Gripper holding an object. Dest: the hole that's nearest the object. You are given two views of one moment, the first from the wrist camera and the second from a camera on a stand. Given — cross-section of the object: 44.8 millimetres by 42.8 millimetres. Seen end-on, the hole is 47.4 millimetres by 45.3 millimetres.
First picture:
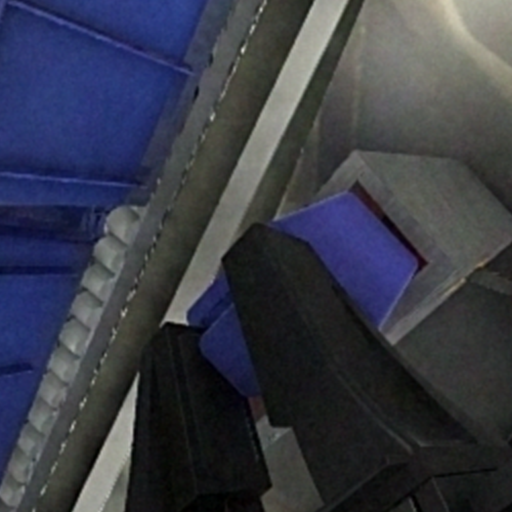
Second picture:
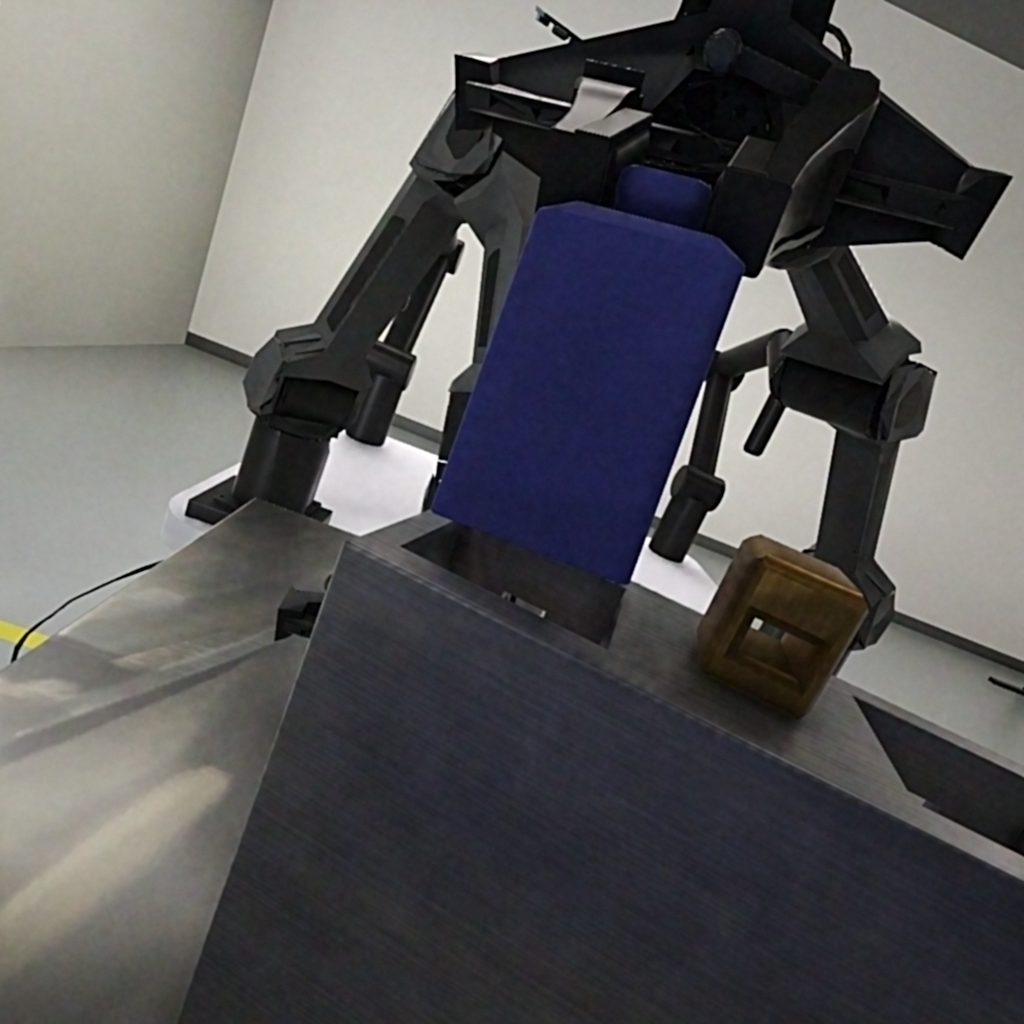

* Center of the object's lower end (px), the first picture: x=347, y=262
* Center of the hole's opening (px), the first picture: x=355, y=258
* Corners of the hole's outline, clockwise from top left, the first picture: x=357, y=180, x=428, y=263, x=353, y=333, x=290, y=254
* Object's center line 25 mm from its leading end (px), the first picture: x=327, y=279
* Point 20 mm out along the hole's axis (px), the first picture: x=330, y=266
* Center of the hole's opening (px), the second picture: x=527, y=569
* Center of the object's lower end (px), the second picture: x=539, y=546
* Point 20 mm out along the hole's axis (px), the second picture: x=559, y=493
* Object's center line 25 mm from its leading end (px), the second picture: x=575, y=446
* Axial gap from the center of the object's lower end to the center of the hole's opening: 6.4 mm
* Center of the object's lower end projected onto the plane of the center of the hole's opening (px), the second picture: x=528, y=570
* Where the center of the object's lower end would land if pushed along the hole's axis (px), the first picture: x=355, y=259

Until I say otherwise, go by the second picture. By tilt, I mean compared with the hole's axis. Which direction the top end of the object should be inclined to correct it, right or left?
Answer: It should be inclined to the right.

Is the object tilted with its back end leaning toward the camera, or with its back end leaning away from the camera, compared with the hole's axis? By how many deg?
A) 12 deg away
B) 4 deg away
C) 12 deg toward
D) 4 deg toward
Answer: A

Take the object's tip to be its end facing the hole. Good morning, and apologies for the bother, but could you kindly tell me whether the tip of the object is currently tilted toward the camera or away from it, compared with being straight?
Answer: Toward

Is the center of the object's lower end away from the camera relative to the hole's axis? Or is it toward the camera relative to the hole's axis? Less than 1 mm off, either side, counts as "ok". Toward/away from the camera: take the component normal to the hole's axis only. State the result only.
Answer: ok

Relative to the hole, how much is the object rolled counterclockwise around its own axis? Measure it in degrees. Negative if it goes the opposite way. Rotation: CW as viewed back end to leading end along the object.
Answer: 0

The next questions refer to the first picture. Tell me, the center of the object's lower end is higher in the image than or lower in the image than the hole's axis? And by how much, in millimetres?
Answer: Lower, 0.5 mm

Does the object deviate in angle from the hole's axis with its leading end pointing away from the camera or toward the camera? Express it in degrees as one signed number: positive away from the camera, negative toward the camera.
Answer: 9

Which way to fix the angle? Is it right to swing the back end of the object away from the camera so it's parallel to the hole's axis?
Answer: Yes
